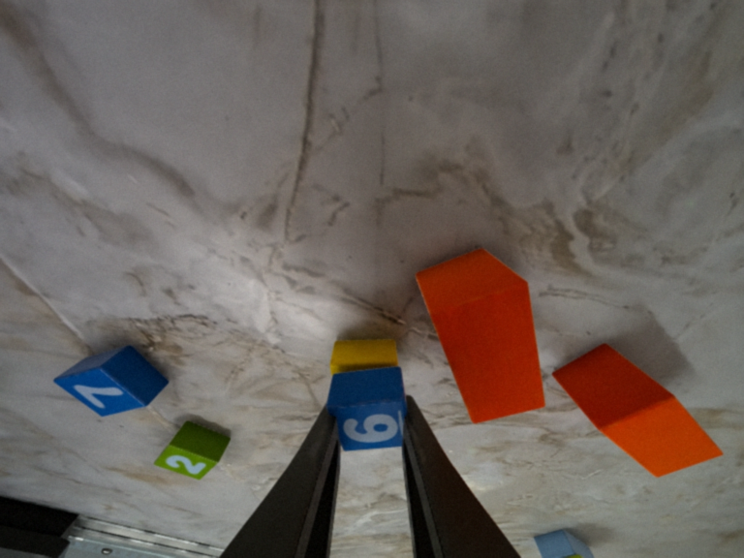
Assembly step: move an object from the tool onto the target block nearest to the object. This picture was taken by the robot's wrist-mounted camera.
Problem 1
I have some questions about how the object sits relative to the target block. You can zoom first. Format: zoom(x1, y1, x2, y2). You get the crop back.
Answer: zoom(330, 320, 480, 470)
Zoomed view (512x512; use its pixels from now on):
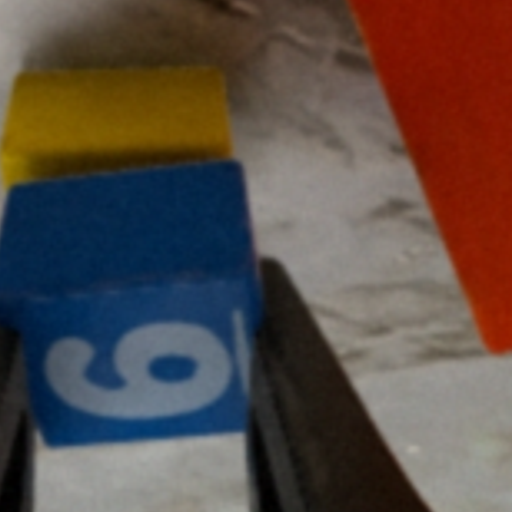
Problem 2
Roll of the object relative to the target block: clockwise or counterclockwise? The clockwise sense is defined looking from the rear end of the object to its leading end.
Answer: counterclockwise
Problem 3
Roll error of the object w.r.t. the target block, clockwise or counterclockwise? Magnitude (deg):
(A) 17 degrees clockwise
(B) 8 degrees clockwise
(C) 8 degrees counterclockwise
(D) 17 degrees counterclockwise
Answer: C
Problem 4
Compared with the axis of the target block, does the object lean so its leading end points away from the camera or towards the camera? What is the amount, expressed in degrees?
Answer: 1 degree away
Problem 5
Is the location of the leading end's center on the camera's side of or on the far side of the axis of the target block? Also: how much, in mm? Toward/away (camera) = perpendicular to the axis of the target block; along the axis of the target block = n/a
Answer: 1.7 mm to the camera's side
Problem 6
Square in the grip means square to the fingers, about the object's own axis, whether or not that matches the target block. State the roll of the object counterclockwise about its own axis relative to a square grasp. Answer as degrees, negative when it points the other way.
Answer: 9
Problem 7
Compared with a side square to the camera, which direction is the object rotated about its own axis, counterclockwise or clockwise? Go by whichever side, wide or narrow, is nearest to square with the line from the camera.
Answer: counterclockwise
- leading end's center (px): (142, 246)
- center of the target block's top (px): (119, 231)
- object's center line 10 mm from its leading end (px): (141, 324)
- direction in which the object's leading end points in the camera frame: [0.02, -0.43, 0.90]
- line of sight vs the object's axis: 52 degrees
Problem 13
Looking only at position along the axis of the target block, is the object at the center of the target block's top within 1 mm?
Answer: no
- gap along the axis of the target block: 3.4 mm
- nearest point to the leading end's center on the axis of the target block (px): (118, 255)
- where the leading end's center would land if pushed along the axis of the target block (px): (142, 222)
